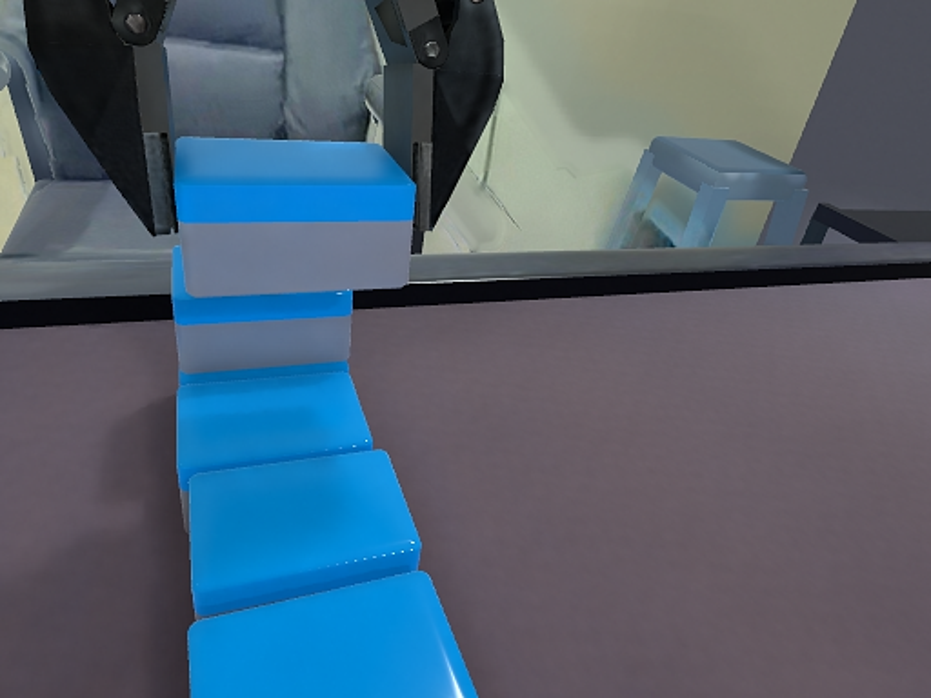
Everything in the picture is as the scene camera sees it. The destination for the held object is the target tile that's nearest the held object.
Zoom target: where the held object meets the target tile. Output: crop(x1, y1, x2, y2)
crop(60, 90, 490, 520)
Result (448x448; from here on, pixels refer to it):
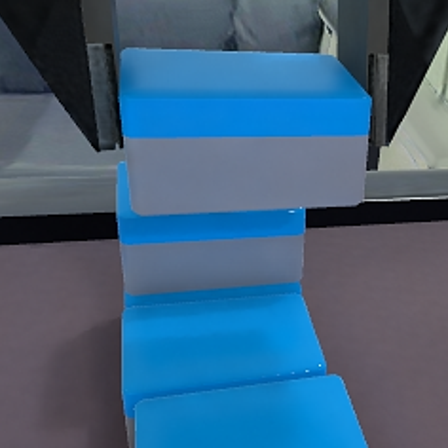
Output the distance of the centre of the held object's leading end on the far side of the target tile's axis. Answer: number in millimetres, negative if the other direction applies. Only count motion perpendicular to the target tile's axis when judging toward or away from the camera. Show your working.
Leading end at (244, 179), target tile at (222, 334)
Gap along the axis ≈ 46.2 mm
Pushed straight on, it lands at (244, 328)
Its miss has a component of 6.1 px to the far side
Scale that way ≈ 2.23 px/mm
Offset = 6.1 / 2.23 = 2.7 mm
=> 2.7
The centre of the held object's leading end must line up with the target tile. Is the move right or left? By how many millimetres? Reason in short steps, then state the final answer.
Leading end at (244, 179), target tile at (222, 334)
Gap along the axis ≈ 46.2 mm
Pushed straight on, it lands at (244, 328)
Its miss has a component of 21.7 px right
Scale that way ≈ 3.73 px/mm
Offset = 21.7 / 3.73 = 5.8 mm
=> Left, 5.8 mm
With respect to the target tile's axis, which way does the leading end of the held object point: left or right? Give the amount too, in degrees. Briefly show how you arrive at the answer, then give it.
Leading end at (244, 179)
20 mm back along its center line: (243, 99)
If it were straight, that would be at (244, 100)
The difference has a component of 1.4 px left
At about 4.5 px/mm, that's 1.4 / 4.5 = 0.3 mm
Its top leans asin(0.3 / 20) = 1° that way, so its leading end points right
=> Right, 1 degree
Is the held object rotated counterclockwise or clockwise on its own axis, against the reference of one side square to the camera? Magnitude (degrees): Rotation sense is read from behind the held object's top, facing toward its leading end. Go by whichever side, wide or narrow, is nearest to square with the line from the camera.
Counterclockwise, 7 degrees
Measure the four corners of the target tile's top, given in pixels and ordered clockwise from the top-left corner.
(121, 304), (302, 289), (329, 366), (121, 392)
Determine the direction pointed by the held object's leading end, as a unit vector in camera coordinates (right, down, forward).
[-0.12, 0.85, 0.51]
